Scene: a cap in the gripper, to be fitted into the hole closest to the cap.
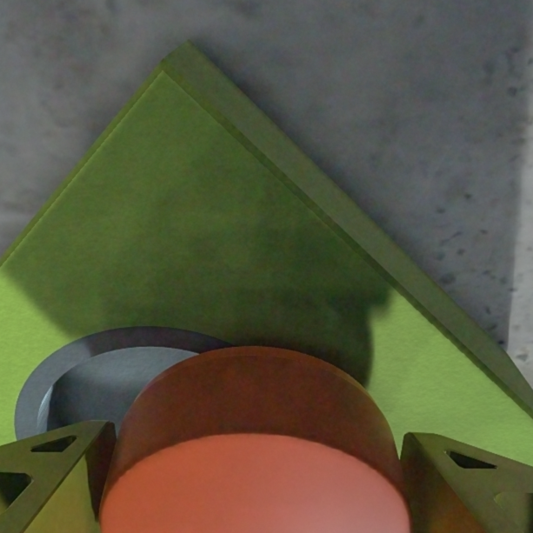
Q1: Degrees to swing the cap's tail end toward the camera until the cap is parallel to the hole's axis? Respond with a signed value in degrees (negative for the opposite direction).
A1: 1.5
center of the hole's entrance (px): (162, 446)
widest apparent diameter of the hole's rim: 252 px
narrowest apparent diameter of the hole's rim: 176 px
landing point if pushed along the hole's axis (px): (254, 427)
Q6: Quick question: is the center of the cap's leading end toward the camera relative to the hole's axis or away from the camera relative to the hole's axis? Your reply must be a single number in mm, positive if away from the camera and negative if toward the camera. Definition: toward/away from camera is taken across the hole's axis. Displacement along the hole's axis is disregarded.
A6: -7.9
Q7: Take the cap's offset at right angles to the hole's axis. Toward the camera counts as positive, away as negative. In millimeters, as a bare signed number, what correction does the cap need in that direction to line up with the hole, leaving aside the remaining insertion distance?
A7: -7.9
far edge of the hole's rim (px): (159, 525)
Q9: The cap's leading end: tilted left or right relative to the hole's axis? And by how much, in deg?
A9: 0.5° right
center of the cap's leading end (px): (254, 447)
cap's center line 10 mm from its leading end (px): (254, 494)
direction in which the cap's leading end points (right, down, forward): [0.05, -0.49, 0.87]
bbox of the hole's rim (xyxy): [37, 346, 287, 526]
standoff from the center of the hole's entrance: 4.8 mm
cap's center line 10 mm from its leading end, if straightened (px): (254, 493)
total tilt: 1.6°
